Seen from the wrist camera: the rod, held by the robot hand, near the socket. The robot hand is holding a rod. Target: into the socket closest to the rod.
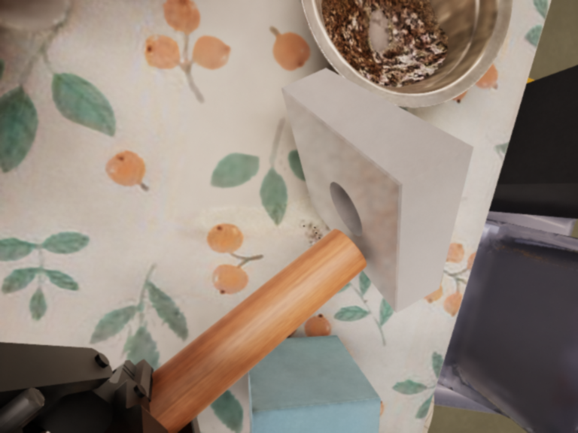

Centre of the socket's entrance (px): (345,209)
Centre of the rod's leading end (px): (349,247)
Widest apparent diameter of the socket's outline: 60 px
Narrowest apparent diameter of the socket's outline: 18 px
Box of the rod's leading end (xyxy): [333, 227, 367, 266]
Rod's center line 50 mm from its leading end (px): (273,310)
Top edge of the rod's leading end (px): (333,227)
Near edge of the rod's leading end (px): (356,245)
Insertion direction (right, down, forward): [0.89, -0.45, 0.12]
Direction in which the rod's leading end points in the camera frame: [0.78, -0.61, 0.15]
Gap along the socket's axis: 5.5 mm
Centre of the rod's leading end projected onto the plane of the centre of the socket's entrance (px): (358,242)
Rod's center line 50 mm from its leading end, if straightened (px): (262,293)

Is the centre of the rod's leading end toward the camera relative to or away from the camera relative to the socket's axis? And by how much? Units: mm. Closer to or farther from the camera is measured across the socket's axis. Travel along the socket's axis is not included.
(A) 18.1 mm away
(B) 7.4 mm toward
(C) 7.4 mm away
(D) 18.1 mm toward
C

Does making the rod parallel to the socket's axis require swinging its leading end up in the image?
No

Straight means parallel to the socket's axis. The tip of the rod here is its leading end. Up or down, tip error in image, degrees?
Up 11°
